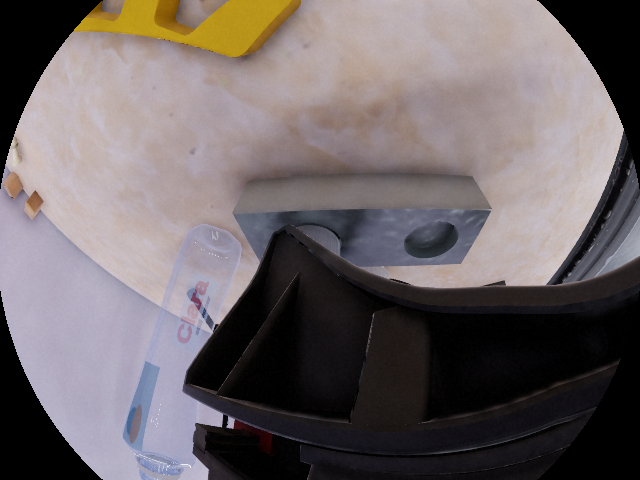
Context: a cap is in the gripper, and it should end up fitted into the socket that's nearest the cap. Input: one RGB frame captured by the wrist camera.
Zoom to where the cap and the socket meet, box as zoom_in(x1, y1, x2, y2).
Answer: zoom_in(250, 200, 370, 320)
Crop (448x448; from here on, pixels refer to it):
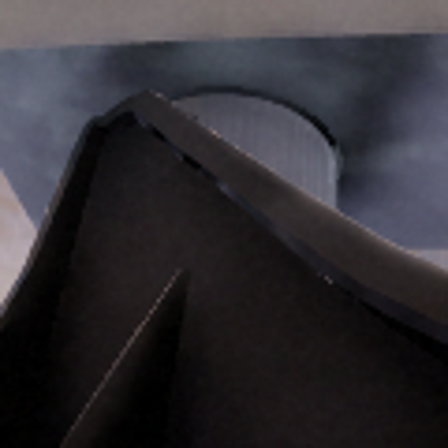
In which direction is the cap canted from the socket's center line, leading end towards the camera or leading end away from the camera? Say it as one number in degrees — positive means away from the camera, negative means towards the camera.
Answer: 4
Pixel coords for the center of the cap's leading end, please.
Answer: (227, 172)
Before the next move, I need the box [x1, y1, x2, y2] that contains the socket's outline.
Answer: [123, 86, 341, 222]
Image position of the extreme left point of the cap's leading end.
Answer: (119, 160)
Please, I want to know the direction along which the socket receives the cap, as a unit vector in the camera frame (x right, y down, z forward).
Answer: [0.08, -0.78, 0.62]
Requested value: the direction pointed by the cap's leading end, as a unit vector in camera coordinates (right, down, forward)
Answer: [0.03, -0.74, 0.67]
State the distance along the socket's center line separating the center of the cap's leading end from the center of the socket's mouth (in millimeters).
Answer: 2 mm
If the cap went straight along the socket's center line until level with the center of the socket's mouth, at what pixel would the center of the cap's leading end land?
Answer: (228, 162)
